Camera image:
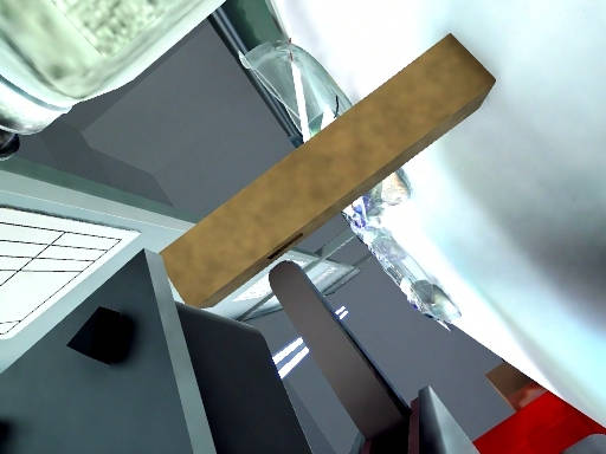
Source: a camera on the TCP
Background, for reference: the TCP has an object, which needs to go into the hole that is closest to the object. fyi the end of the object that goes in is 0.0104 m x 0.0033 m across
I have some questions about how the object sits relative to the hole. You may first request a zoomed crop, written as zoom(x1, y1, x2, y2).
zoom(180, 200, 370, 390)
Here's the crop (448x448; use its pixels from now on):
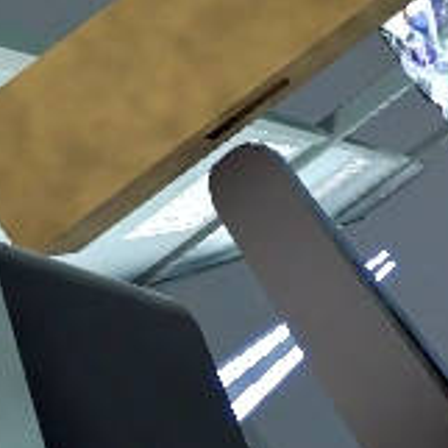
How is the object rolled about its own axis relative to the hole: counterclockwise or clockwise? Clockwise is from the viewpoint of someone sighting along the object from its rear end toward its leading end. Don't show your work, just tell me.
Counterclockwise
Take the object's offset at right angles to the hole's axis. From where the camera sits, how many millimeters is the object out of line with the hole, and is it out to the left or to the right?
4.9 mm, to the left
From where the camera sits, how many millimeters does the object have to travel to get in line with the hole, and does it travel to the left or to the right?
4.9 mm, to the right
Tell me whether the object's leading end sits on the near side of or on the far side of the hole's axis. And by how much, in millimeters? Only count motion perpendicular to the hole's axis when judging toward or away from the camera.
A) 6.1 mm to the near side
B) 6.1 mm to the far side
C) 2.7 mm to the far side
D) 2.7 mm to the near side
C
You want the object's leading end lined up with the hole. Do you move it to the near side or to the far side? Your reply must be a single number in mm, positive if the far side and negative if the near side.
-2.7
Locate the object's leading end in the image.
(229, 154)
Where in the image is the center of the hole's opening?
(248, 109)
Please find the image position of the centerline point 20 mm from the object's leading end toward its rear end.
(328, 296)
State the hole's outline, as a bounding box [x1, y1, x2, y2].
[203, 76, 291, 141]
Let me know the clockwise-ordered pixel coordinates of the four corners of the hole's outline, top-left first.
(203, 137), (285, 76), (291, 82), (213, 141)
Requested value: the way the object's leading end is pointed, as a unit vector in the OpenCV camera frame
[-0.58, -0.78, 0.23]
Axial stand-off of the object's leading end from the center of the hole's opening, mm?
2.5 mm
